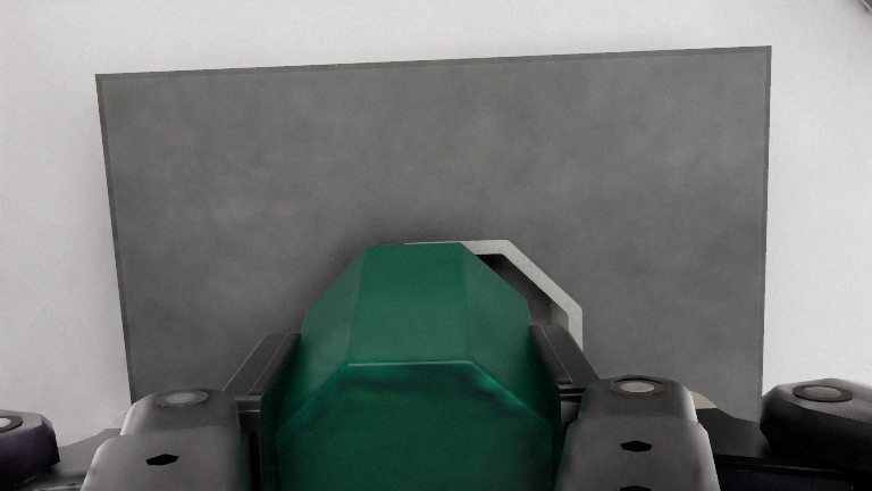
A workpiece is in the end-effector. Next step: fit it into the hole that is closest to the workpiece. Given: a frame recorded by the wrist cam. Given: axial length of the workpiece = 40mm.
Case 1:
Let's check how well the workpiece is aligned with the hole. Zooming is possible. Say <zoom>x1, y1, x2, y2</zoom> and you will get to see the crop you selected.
<zoom>100, 1, 590, 491</zoom>
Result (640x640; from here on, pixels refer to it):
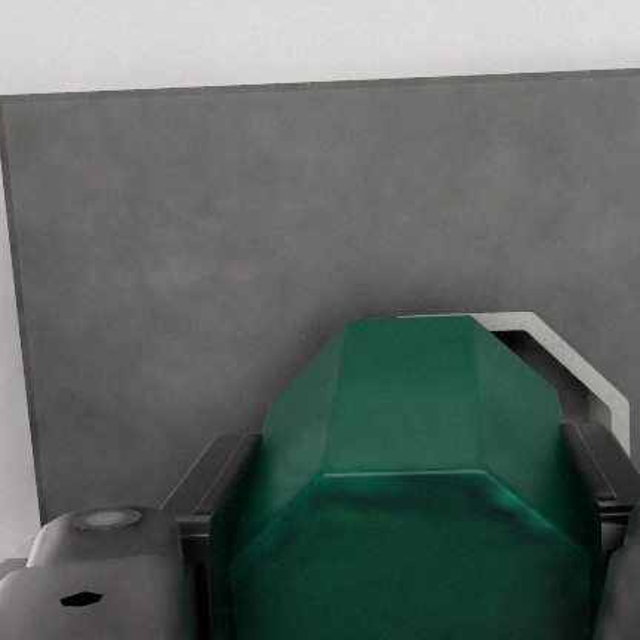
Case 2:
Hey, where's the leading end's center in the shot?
(416, 447)
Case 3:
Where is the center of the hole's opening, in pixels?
(469, 472)
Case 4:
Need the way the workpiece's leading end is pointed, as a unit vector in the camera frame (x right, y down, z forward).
[0.00, -0.38, 0.93]
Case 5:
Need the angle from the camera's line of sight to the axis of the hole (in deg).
18 degrees
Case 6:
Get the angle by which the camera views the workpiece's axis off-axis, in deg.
28 degrees
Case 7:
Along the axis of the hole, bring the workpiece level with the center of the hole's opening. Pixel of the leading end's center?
(416, 436)
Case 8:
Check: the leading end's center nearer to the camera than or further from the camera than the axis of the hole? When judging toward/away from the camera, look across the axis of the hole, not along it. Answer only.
Nearer
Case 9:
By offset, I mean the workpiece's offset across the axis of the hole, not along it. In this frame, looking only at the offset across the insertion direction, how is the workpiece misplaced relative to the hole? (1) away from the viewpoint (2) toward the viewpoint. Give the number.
2
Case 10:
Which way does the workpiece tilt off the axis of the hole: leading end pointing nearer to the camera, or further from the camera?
Nearer
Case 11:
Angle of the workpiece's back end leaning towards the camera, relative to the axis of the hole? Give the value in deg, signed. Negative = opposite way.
-11
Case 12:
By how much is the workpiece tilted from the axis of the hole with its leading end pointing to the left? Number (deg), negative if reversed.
-1
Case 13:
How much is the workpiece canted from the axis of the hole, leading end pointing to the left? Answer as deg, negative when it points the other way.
-1
